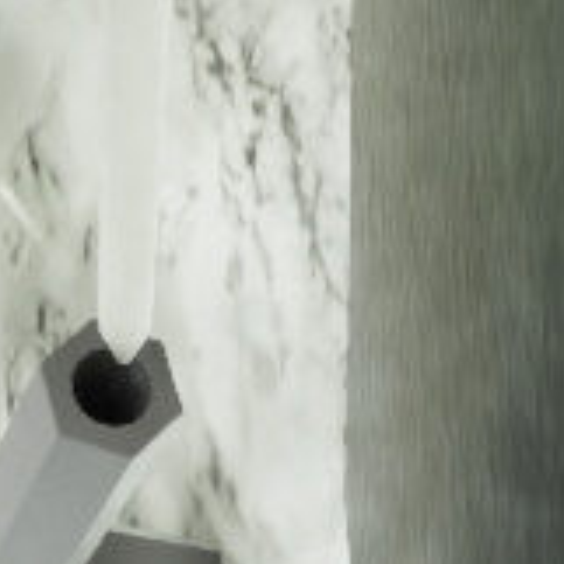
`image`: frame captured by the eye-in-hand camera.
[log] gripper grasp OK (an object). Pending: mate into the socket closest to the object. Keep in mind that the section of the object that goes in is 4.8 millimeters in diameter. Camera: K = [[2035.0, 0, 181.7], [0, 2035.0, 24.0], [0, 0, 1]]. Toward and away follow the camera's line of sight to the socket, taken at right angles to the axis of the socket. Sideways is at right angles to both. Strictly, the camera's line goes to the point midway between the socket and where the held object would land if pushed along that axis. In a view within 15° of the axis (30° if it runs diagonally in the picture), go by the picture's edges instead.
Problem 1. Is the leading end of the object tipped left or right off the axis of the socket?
right
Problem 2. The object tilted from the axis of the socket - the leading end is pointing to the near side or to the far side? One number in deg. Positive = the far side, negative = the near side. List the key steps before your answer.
Leading end at (123, 357)
50 mm back along its center line: (133, 96)
If it were straight, that would be at (279, 79)
The difference has a component of 77.2 px to the near side
At about 10.91 px/mm, that's 77.2 / 10.91 = 7.1 mm
Its back end leans asin(7.1 / 50) = 8° that way, so its leading end points to the far side
Answer: 8
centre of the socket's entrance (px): (112, 386)
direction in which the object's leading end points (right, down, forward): [-0.04, 0.52, 0.85]
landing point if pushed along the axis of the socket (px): (106, 389)
